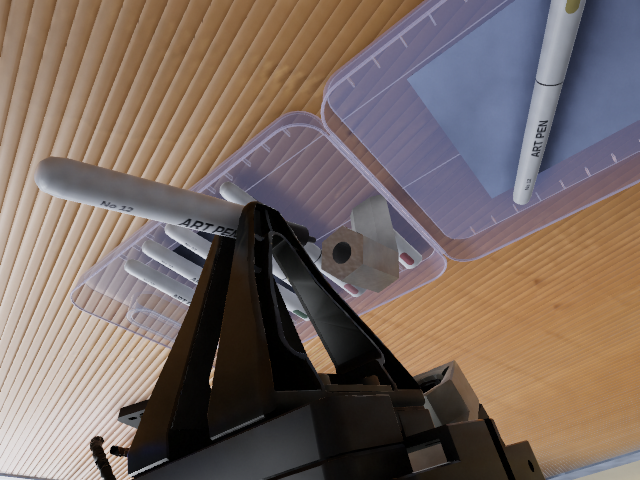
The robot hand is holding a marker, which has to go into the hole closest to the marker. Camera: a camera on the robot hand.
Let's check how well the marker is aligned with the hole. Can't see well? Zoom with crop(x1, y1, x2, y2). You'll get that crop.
crop(280, 200, 380, 300)
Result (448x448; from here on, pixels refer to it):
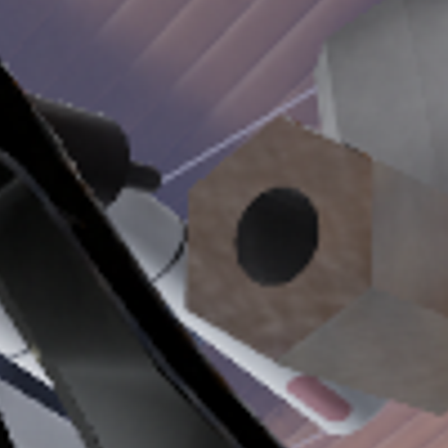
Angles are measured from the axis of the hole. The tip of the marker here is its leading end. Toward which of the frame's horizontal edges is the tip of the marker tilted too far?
Toward the top edge
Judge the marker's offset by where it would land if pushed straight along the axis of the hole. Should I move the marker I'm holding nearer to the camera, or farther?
I should move it farther.
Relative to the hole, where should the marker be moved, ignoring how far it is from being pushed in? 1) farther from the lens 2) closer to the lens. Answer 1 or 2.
1
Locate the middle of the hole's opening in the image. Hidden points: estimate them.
[276, 236]
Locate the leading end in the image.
[156, 181]
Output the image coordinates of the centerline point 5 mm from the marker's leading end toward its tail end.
[122, 173]
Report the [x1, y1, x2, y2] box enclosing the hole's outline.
[235, 186, 319, 285]
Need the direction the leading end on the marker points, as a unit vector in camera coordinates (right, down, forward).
[0.61, 0.15, 0.78]
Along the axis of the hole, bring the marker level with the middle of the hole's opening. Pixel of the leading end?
[309, 244]
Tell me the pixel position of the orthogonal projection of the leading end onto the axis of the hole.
[122, 174]
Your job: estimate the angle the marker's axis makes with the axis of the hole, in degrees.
5.6°
